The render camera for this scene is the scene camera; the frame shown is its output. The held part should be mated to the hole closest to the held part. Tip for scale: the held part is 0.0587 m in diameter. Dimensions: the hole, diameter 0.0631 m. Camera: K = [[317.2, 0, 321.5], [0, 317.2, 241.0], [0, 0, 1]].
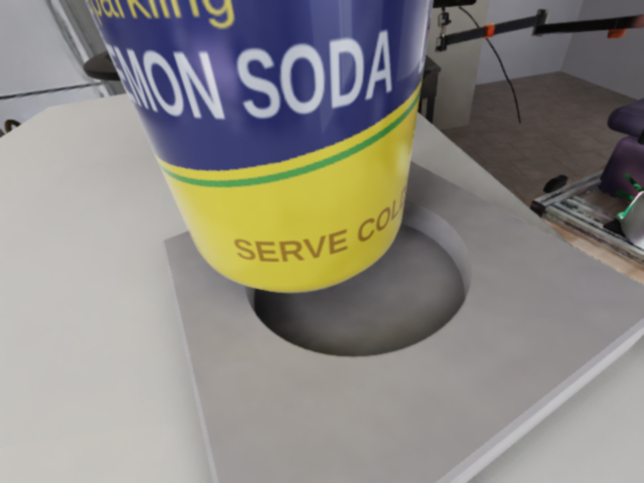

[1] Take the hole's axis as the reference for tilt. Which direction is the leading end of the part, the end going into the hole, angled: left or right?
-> left
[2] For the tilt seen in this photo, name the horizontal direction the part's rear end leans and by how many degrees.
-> Right, 3.7°
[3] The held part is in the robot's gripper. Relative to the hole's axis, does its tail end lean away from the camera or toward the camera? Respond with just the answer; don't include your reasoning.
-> toward
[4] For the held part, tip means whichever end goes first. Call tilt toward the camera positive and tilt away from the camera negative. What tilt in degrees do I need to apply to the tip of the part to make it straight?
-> +1.9°
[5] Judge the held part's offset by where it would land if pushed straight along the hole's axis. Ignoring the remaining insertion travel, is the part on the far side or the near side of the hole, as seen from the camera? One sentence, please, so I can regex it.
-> It is on the far side.
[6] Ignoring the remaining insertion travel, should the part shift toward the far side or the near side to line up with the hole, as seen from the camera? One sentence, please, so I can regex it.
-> It should shift toward the near side.
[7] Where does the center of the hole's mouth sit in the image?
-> (352, 254)
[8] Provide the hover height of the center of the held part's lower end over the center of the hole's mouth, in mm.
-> 4.3 mm
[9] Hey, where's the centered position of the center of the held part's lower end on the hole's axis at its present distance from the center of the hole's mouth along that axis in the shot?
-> (351, 243)
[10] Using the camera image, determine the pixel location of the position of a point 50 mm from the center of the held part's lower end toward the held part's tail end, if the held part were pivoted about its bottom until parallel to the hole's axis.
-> (258, 37)
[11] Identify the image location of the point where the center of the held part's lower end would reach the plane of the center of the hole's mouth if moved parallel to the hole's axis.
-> (302, 239)
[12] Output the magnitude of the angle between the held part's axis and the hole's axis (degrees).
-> 4.1°
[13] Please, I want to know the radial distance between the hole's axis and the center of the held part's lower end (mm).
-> 17.4 mm
